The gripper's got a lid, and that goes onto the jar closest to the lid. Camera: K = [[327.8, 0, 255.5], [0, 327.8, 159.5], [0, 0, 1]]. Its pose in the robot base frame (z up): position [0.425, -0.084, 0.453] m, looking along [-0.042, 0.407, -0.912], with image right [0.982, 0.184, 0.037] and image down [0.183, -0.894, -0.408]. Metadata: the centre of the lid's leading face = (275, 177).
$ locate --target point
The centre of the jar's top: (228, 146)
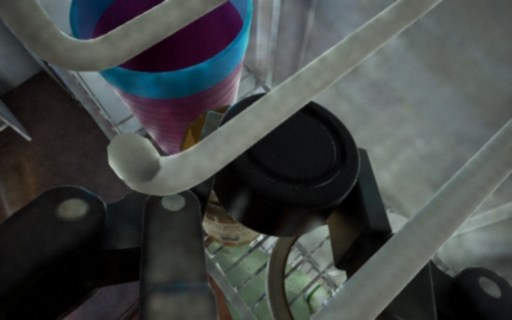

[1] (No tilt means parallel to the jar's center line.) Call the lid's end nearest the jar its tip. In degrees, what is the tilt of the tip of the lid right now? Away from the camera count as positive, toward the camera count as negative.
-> -14°

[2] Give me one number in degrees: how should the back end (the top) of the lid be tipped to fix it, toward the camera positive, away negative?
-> +14°

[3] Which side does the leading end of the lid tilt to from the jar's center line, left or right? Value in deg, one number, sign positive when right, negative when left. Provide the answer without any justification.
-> -10

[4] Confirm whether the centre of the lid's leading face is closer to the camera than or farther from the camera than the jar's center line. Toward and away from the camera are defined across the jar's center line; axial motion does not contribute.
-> closer

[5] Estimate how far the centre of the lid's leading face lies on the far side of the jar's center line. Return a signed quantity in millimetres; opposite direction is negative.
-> -16

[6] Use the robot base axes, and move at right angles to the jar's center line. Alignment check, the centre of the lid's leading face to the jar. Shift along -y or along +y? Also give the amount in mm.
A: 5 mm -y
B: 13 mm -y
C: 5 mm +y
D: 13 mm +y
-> D

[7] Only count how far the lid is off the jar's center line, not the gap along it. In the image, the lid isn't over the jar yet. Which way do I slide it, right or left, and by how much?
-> Left, 17 mm

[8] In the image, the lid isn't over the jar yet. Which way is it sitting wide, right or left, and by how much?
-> Right, 17 mm

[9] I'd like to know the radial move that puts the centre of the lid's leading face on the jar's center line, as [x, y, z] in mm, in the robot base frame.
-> [-19.6, 13.0, 0.0]

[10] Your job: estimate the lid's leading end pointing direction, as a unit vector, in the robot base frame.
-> [-0.13, -0.25, -0.96]

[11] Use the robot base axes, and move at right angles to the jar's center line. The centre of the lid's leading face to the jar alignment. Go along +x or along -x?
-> -x
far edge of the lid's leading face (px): (272, 129)
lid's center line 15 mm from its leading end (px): (287, 150)
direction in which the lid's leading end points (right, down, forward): [-0.21, 0.59, 0.78]
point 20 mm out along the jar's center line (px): (226, 119)
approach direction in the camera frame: [-0.04, 0.41, 0.91]
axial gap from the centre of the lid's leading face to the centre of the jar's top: 10 mm
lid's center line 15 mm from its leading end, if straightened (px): (279, 159)
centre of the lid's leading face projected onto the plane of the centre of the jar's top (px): (272, 187)
